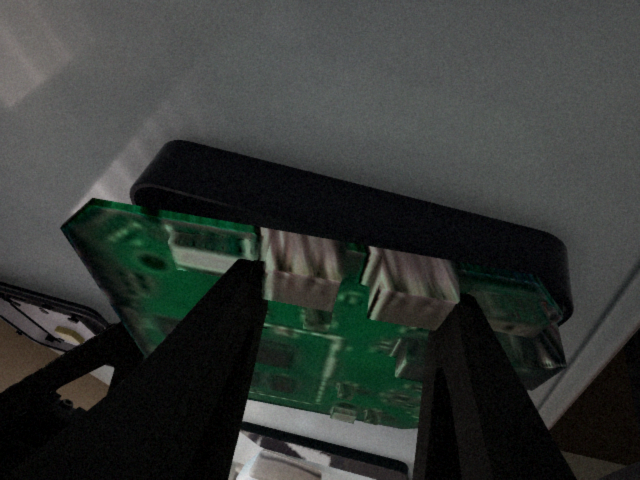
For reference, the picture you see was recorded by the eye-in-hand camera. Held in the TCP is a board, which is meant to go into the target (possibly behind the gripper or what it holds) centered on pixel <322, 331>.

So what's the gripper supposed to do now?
Swing the board's rear end 6.2° left and 3.1° to the far side, pivoting on its leading end. Shift the board 5 mm right and 15 mm to the far side. Then guide it straight in.
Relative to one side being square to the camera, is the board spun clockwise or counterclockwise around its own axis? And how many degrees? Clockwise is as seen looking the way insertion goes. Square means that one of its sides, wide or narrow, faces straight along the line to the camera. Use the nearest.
counterclockwise, 2.6°
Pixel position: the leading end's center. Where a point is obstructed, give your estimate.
[299, 349]
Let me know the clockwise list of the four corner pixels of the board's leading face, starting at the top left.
[41, 188], [592, 285], [428, 430], [163, 379]
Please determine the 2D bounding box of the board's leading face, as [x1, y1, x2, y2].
[41, 188, 592, 430]
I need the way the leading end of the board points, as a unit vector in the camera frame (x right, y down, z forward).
[0.16, -0.77, 0.62]
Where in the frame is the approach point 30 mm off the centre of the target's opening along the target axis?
[295, 424]
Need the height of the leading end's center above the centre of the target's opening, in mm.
14 mm
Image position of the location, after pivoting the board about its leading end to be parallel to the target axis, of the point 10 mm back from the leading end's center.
[288, 384]
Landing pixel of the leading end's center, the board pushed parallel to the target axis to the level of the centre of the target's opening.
[313, 307]
